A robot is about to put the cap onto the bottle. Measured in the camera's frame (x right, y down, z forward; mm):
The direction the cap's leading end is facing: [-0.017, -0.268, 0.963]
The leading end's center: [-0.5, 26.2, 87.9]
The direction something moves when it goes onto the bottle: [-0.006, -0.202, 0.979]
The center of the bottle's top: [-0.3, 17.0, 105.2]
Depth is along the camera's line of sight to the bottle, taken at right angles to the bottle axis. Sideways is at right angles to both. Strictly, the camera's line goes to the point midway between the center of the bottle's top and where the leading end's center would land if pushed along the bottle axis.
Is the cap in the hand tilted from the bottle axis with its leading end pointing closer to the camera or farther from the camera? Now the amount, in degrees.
4° closer
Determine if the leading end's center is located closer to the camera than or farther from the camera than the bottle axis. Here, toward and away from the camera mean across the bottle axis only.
Farther
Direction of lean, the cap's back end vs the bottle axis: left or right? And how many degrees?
1° right
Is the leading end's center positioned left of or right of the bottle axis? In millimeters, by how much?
0.3 mm left
